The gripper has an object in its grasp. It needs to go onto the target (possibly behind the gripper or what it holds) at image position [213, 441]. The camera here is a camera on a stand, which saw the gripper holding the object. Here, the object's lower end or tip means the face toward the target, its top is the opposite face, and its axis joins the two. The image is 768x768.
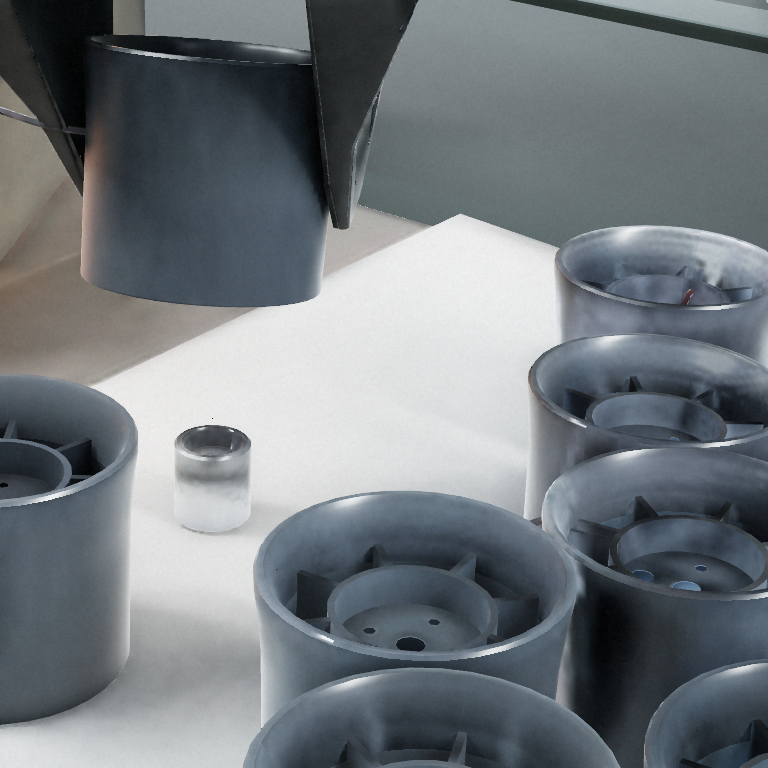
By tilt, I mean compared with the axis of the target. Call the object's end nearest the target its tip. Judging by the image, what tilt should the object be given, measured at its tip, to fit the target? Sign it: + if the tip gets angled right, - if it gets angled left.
4°
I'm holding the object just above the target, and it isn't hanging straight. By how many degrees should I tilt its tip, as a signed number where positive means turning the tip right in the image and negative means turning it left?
4°
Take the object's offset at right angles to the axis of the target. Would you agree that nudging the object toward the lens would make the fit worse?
Yes
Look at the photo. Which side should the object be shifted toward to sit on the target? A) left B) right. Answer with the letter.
B
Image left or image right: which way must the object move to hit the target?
Image right
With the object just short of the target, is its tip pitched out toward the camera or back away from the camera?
Out toward the camera
